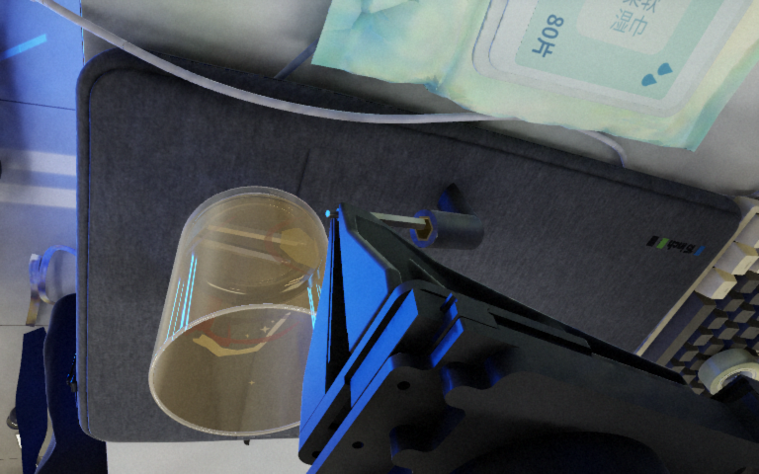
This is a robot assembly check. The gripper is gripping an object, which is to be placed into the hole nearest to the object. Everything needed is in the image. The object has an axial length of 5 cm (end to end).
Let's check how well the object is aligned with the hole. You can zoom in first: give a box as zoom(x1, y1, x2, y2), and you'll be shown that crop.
zoom(360, 180, 460, 280)
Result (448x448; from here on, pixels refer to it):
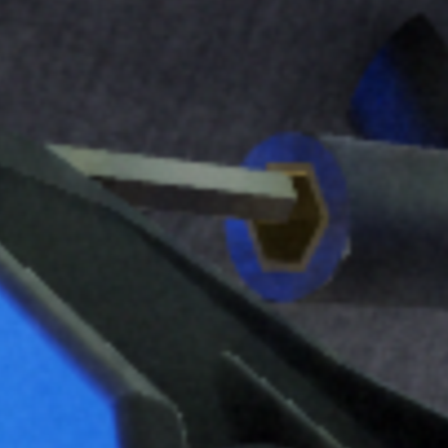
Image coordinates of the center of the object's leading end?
(277, 198)
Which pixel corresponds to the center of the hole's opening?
(285, 217)
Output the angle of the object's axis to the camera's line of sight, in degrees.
44
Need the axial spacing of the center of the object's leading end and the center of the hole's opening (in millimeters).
3.0
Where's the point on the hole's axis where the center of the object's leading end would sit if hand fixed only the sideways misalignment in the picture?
(264, 215)
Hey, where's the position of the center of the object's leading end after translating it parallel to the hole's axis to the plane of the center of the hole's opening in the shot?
(299, 200)
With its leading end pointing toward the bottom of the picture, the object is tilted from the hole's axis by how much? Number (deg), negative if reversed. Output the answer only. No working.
1
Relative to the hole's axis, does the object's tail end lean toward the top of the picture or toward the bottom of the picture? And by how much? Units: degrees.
1° up
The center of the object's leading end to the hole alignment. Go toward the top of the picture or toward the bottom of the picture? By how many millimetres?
1.8 mm down
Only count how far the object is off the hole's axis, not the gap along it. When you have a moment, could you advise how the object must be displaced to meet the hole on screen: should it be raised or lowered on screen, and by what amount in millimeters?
Lowered, 1.8 mm
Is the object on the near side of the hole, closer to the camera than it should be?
Yes
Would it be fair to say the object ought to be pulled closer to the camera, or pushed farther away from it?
pushed
